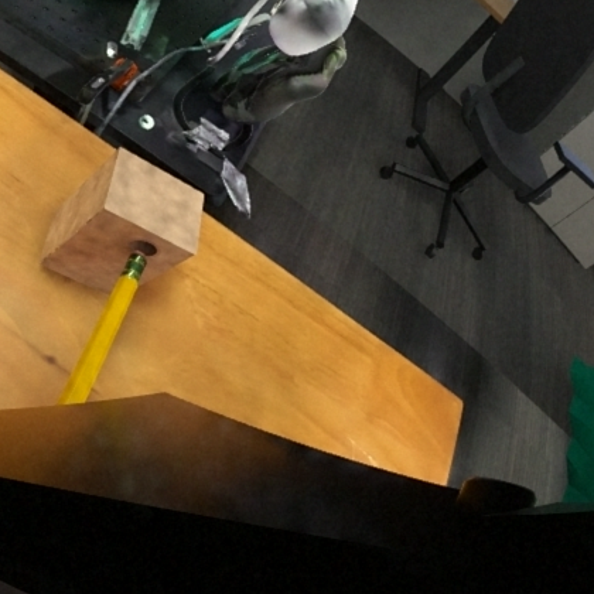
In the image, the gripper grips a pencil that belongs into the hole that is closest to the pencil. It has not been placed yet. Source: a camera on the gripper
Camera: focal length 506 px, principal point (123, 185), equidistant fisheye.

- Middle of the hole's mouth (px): (142, 248)
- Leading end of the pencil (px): (140, 254)
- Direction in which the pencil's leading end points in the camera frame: [0.32, -0.55, 0.77]
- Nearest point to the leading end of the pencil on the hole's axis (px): (142, 250)
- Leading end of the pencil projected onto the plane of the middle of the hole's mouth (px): (140, 252)
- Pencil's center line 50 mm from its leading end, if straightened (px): (120, 355)

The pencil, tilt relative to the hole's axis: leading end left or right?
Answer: Right

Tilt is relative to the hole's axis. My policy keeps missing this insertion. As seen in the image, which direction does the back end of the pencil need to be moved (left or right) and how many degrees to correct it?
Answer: Right, 10 degrees

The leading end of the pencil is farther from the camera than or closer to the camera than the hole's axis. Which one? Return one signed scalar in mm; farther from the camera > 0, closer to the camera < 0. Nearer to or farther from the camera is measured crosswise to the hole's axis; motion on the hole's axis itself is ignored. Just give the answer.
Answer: 4.0

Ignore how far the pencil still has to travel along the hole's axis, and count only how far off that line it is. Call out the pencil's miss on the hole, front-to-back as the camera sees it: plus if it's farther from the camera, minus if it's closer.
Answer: +4.0 mm

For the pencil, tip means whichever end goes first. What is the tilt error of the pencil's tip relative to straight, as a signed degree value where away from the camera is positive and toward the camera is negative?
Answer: +15°

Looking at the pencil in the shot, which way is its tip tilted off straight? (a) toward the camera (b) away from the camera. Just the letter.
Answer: b

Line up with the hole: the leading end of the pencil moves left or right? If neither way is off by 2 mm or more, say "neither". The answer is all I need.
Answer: neither
